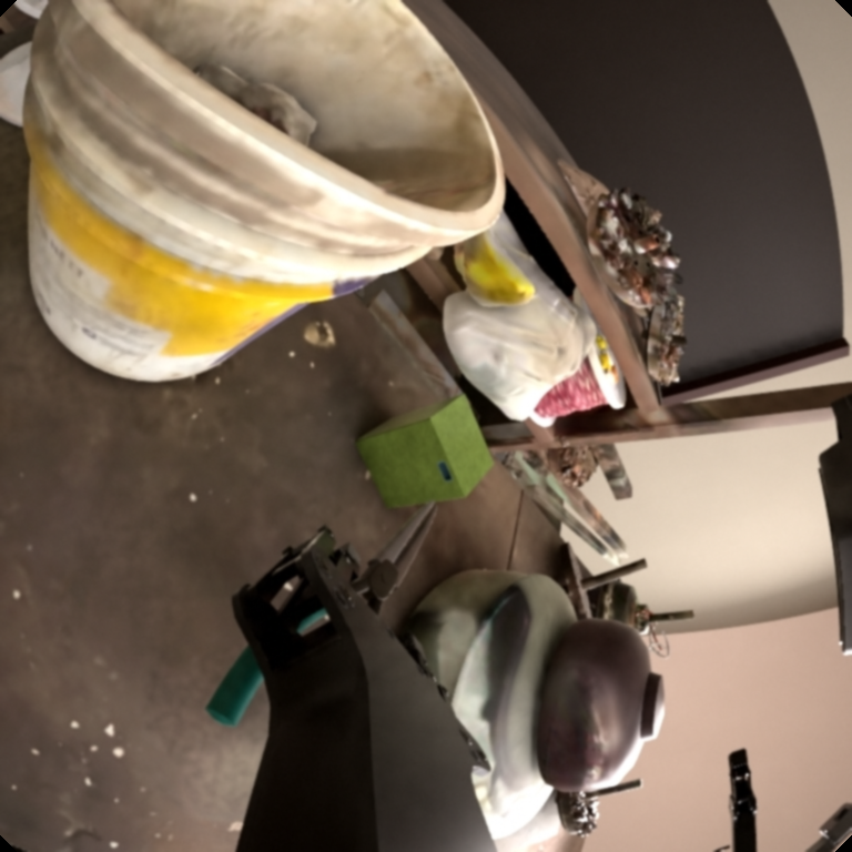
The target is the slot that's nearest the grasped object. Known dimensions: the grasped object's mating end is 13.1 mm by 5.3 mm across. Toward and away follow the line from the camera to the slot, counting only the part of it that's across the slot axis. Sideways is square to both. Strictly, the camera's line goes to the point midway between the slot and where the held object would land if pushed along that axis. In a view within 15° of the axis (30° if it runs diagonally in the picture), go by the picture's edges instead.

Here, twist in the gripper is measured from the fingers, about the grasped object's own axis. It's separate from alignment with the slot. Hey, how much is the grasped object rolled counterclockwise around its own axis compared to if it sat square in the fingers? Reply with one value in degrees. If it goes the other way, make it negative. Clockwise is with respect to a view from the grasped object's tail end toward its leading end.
-1
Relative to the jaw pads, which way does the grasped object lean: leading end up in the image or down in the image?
Up
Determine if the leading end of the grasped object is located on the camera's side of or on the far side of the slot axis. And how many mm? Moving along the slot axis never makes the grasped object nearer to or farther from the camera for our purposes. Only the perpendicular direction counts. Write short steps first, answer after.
Leading end at (434, 503), slot at (445, 471)
Gap along the axis ≈ 26.6 mm
Pushed straight in, it lands at (453, 483)
Its miss has a component of 3.1 px away from the camera
Scale that way ≈ 1.08 px/mm
Offset = 3.1 / 1.08 = 2.9 mm
Answer: Far side, 2.9 mm
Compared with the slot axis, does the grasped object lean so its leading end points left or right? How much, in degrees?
Left, 4°
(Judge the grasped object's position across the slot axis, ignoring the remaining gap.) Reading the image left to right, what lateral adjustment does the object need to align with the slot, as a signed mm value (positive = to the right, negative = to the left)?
-10.1 mm
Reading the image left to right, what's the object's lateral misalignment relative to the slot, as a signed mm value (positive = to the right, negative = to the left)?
+10.1 mm
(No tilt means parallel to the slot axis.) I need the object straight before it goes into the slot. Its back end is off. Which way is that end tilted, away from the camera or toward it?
Toward the camera.
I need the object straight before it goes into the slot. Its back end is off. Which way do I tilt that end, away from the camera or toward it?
Away from the camera.
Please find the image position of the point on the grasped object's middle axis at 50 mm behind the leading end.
(406, 543)
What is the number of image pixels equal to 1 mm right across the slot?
1.4
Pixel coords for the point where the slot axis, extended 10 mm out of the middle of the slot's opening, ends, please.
(437, 478)
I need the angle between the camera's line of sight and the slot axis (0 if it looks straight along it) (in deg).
41°
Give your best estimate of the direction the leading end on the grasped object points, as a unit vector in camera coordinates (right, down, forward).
[0.32, -0.27, 0.91]
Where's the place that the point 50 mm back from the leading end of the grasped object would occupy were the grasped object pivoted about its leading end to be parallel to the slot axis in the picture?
(390, 548)
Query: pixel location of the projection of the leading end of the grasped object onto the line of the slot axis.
(425, 490)
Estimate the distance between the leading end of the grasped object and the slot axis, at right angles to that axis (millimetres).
10.5 mm
